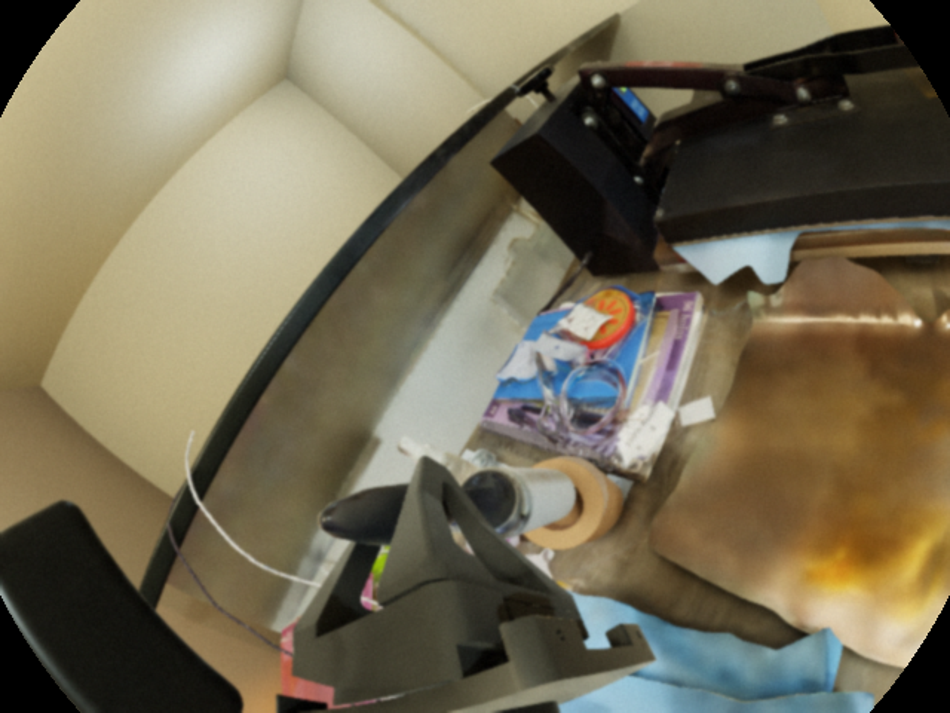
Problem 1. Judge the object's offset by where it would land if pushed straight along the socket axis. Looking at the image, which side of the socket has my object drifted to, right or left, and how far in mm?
Left, 3.8 mm
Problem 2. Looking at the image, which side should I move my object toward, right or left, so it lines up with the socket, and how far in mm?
Right, 3.8 mm
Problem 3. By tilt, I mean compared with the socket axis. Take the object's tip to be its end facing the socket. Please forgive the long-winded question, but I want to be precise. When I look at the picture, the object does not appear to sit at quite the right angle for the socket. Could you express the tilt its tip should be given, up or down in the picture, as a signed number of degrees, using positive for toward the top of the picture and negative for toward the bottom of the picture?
+6°
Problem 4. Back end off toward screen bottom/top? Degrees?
Toward screen top, 6°
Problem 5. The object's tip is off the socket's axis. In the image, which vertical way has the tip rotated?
Down
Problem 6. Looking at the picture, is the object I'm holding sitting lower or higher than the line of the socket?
higher
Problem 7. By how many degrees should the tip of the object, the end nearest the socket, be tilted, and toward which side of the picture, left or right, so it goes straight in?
4° to the left
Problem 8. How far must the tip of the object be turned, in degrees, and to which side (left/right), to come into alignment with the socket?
4 degrees, left
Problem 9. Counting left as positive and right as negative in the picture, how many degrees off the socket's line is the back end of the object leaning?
4°
